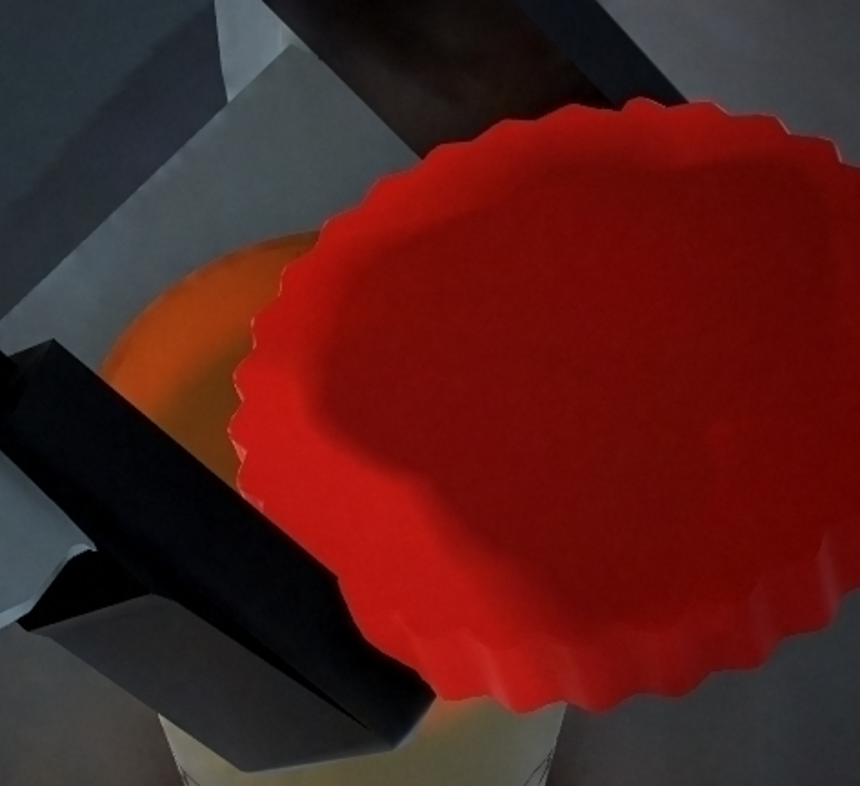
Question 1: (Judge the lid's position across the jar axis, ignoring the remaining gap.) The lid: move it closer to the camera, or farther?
Farther
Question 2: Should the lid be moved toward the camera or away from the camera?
away from the camera
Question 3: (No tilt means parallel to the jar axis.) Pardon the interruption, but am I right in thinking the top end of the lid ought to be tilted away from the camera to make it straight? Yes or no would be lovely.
No
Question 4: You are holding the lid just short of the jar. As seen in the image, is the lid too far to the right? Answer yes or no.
Yes
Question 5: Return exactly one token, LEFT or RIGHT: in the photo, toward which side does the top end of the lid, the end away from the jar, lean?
LEFT
